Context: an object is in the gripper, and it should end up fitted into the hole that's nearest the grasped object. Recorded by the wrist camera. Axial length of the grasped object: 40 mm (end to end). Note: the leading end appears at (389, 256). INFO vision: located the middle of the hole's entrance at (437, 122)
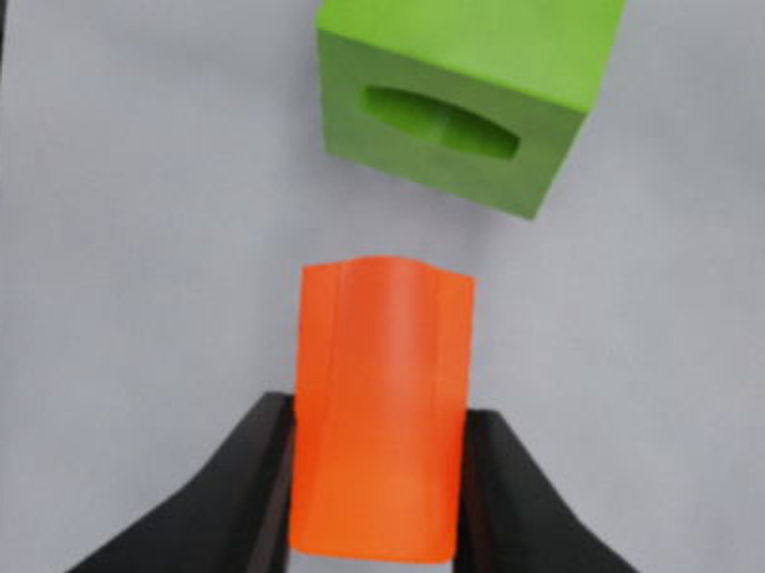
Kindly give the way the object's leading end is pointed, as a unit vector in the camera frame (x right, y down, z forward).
[0.07, -1.00, 0.07]
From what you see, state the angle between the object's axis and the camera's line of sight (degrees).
89.7
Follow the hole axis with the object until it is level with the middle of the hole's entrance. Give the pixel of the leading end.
(445, 101)
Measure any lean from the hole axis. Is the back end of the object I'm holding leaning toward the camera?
No.
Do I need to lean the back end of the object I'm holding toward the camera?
Yes.
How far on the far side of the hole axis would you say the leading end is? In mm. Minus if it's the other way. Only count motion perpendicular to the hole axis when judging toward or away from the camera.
-9
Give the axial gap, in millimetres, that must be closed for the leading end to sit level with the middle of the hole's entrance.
25 mm
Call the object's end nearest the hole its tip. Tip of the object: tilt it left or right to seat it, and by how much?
Right by 16.0°
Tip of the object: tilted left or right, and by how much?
Left by 16.0°
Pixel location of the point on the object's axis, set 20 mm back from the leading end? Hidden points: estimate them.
(380, 400)
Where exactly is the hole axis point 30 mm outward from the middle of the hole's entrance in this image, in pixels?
(374, 300)
